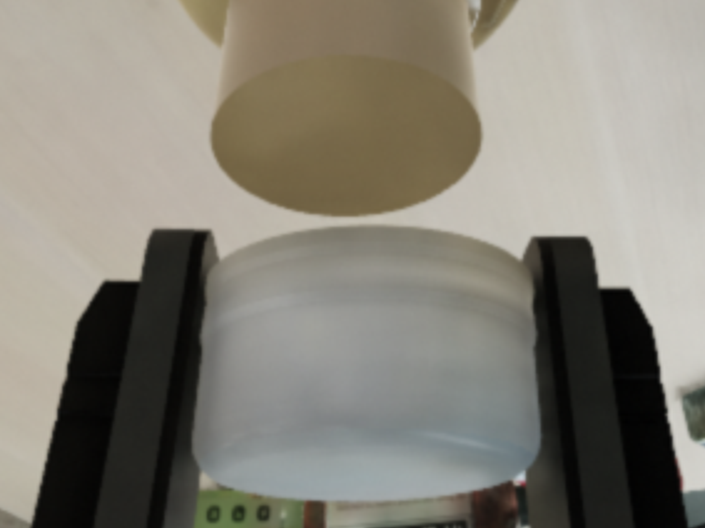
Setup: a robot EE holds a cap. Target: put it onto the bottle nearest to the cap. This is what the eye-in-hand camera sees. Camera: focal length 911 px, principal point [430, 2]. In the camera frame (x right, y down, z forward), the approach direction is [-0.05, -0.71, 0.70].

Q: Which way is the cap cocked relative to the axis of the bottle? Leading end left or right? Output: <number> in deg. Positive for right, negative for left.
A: 1.1
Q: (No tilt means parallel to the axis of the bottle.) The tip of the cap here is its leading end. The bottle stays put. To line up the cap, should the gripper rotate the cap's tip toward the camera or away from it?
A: Rotate the tip 7.6° away from the camera.
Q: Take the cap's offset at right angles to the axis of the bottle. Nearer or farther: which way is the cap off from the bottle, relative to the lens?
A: Farther
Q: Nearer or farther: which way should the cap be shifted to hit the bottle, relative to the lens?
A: Nearer
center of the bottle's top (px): [347, 144]
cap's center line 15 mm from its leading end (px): [368, 416]
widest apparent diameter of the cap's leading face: 328 px
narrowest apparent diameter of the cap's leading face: 117 px
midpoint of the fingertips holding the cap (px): [371, 301]
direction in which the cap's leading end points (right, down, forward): [-0.03, -0.80, 0.60]
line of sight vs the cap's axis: 70.3°
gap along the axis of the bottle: 15 mm
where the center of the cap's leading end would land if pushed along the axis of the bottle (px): [369, 187]
